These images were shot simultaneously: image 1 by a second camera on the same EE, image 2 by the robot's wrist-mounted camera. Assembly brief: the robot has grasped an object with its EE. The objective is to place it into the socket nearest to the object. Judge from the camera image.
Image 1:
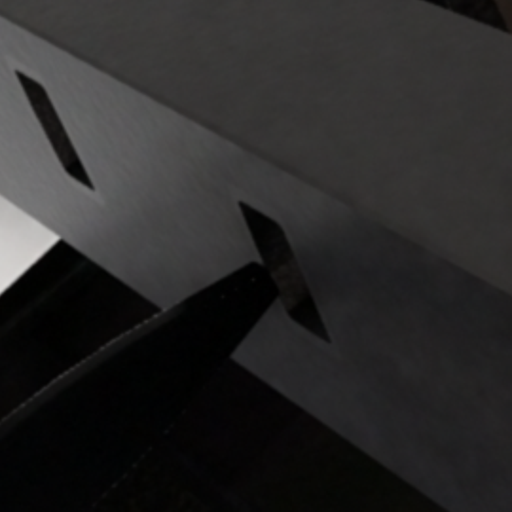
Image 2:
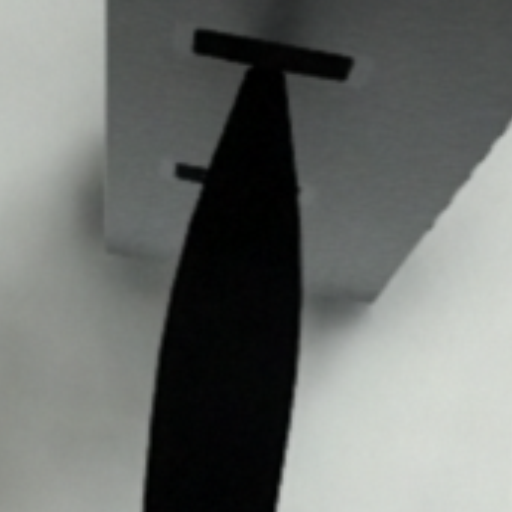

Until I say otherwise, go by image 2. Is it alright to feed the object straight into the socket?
Not yet. Tilt the object's rear end 4 deg to the left, pivoting on its leading end. Then slide it straight in.
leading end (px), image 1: (268, 275)
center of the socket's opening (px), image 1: (284, 272)
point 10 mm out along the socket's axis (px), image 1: (201, 334)
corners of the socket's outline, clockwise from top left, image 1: (233, 196), (280, 224), (333, 346), (287, 316)
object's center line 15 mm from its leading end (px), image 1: (149, 379)
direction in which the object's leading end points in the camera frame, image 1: [0.75, -0.64, 0.17]
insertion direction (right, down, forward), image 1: [0.79, -0.59, 0.20]
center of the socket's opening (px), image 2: (271, 56)
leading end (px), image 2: (265, 71)
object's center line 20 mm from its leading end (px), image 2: (241, 276)
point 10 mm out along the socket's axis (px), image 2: (251, 157)
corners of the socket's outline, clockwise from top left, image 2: (194, 26), (357, 57), (345, 84), (190, 54)
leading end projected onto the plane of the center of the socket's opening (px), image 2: (267, 57)
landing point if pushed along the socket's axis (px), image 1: (279, 267)
